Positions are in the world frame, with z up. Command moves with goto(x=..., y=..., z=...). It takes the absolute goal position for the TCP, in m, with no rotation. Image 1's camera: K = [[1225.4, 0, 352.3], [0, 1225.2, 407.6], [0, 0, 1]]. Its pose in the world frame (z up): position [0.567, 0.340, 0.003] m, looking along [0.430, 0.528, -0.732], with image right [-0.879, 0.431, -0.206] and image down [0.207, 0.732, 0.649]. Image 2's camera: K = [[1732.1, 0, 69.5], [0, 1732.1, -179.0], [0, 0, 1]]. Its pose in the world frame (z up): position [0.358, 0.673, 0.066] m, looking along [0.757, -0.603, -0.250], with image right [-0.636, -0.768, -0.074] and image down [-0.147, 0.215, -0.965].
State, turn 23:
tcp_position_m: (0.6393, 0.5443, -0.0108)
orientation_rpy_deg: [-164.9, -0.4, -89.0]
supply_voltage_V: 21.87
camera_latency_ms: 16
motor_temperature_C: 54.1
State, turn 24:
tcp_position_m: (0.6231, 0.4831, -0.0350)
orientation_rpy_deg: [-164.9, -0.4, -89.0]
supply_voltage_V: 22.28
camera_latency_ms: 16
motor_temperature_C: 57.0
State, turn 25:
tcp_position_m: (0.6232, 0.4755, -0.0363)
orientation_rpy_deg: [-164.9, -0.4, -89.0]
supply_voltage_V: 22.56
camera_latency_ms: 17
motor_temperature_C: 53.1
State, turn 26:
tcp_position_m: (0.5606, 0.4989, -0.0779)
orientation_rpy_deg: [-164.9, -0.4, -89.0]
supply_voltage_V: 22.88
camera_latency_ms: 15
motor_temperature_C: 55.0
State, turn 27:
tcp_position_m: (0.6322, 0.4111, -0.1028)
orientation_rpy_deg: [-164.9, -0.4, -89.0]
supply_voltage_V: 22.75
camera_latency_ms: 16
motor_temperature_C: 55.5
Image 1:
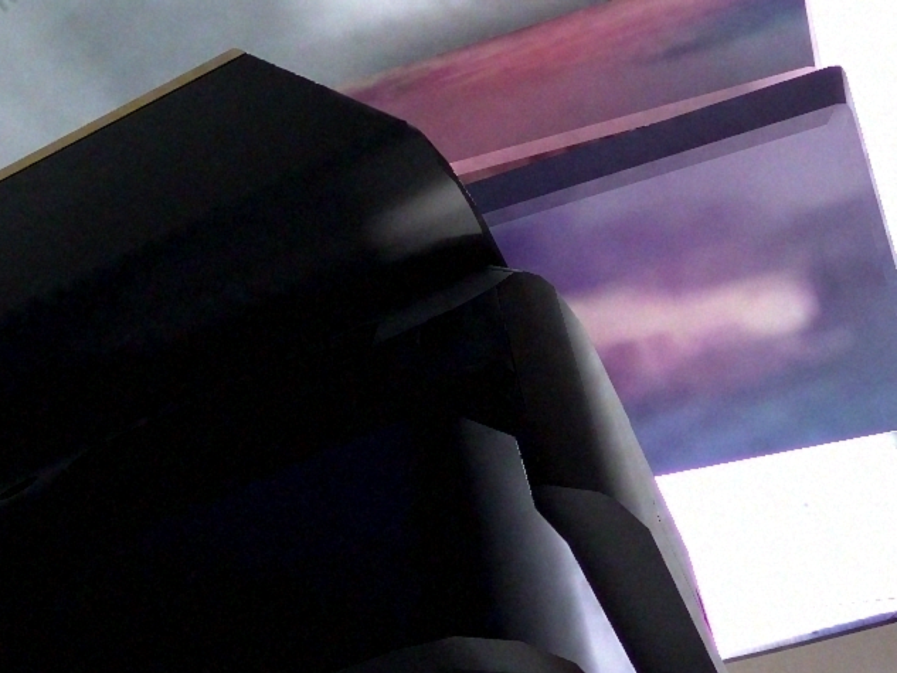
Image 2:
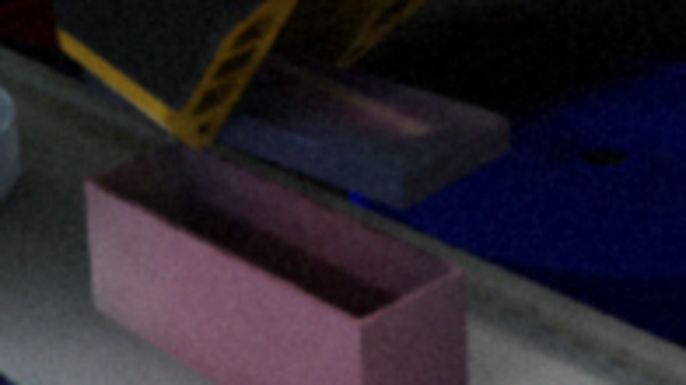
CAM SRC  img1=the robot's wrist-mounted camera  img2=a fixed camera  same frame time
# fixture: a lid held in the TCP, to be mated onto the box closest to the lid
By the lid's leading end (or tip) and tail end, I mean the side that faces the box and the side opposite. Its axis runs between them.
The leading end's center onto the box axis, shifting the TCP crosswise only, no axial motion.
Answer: goto(x=0.6345, y=0.4176, z=-0.1028)

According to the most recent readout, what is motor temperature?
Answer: 55.5 C

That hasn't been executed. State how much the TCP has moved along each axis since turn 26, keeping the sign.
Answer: (0.0716, -0.0878, -0.0249)

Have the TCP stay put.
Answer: goto(x=0.6322, y=0.4111, z=-0.1028)
